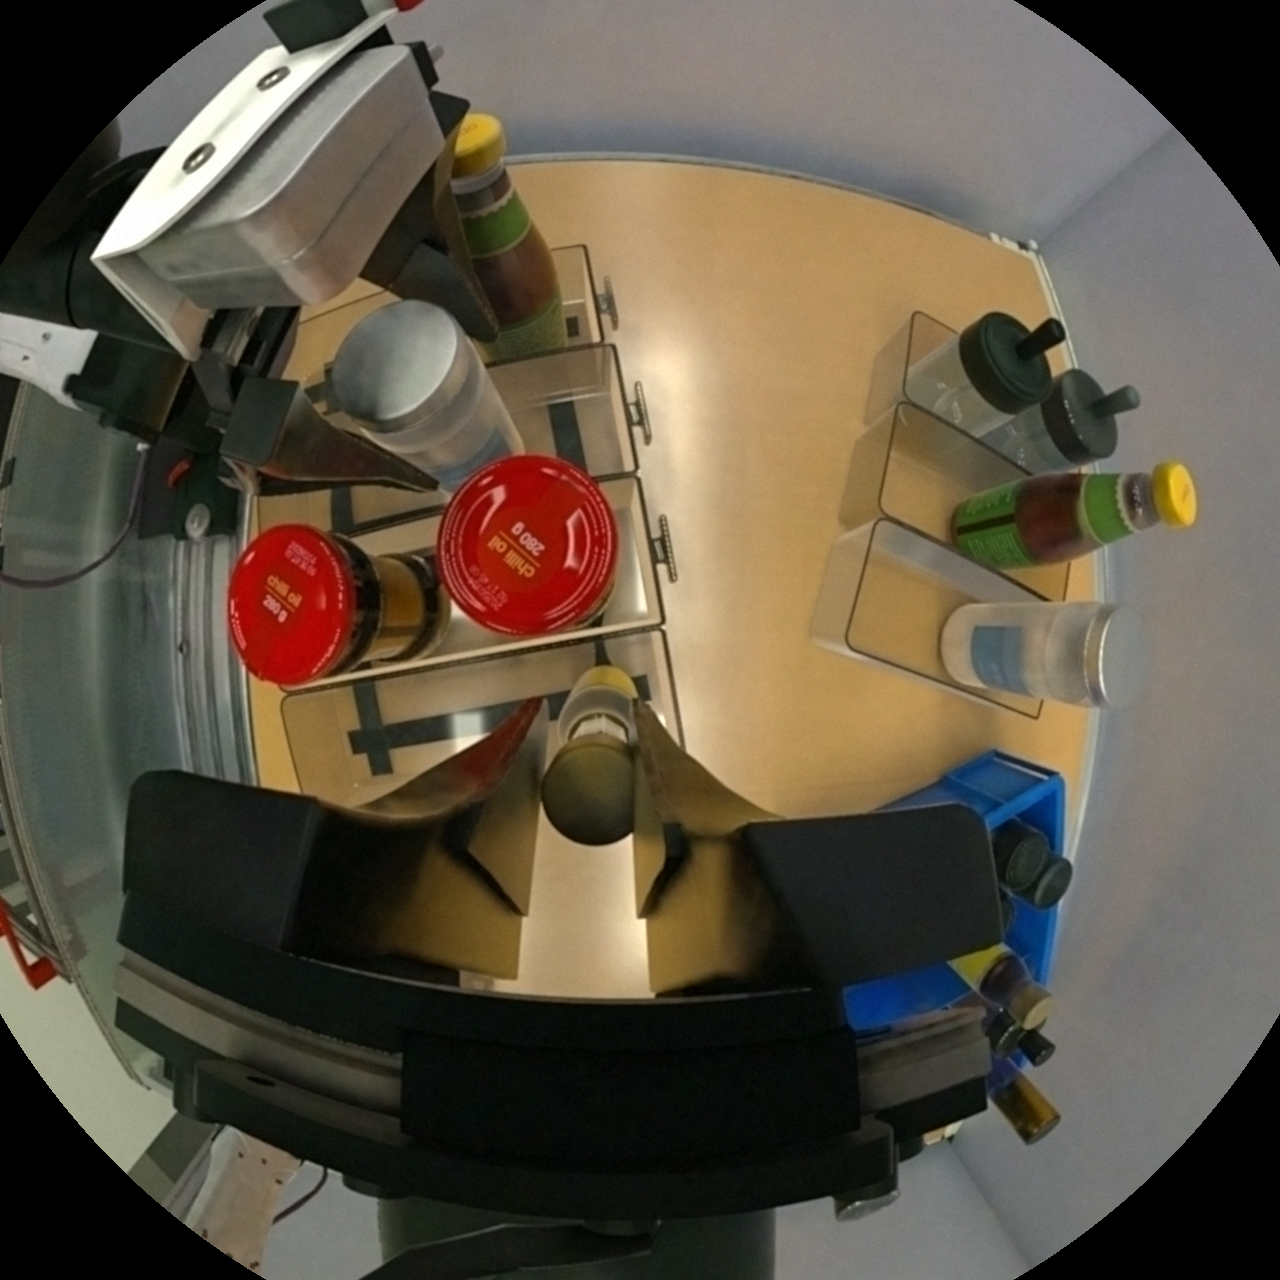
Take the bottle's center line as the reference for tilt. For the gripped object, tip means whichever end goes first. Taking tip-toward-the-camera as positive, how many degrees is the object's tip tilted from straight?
-4 degrees
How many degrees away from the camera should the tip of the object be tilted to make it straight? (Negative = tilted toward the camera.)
-4°
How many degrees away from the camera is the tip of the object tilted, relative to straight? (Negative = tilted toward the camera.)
4°
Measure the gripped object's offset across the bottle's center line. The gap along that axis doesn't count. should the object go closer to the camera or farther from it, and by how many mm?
farther from the camera, 1.7 mm
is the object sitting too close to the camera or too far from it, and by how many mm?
too close to the camera, 1.7 mm
